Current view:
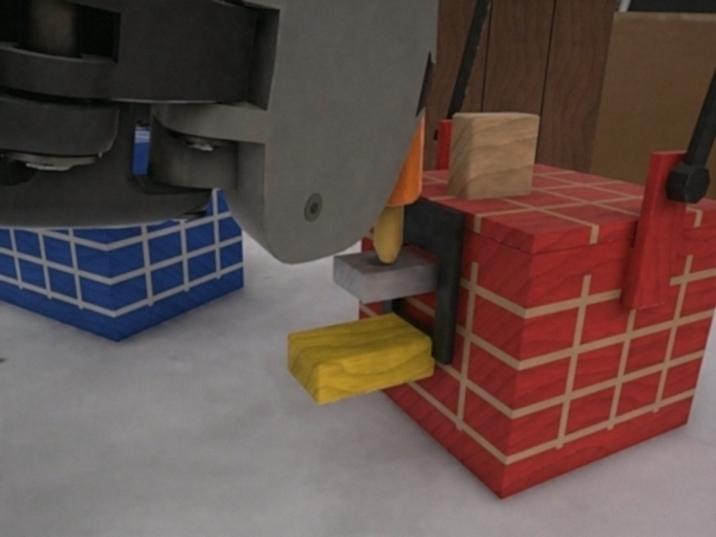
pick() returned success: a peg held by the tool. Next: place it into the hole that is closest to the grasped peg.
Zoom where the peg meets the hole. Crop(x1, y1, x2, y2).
crop(300, 160, 460, 320)
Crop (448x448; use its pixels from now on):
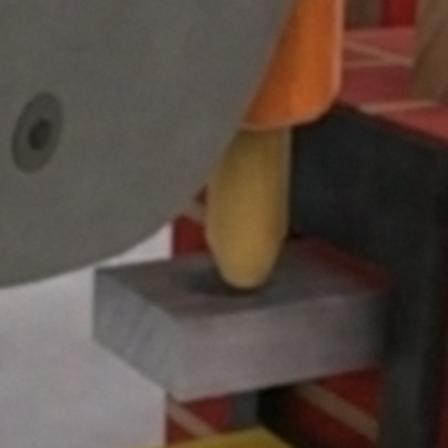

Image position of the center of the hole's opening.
(226, 280)

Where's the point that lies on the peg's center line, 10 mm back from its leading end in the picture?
(248, 164)

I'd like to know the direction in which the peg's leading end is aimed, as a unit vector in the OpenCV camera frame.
[0.00, 0.90, 0.43]

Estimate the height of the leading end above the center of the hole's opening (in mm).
2.7 mm

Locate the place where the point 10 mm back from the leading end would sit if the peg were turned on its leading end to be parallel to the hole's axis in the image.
(251, 160)

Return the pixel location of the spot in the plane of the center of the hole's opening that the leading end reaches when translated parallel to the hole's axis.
(244, 311)

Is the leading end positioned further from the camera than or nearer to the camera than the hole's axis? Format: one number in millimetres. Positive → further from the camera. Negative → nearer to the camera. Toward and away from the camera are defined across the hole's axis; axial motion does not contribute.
-8.3

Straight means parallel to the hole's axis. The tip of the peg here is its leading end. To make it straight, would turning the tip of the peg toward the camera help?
Yes

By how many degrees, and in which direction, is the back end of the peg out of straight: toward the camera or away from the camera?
7°, toward the camera
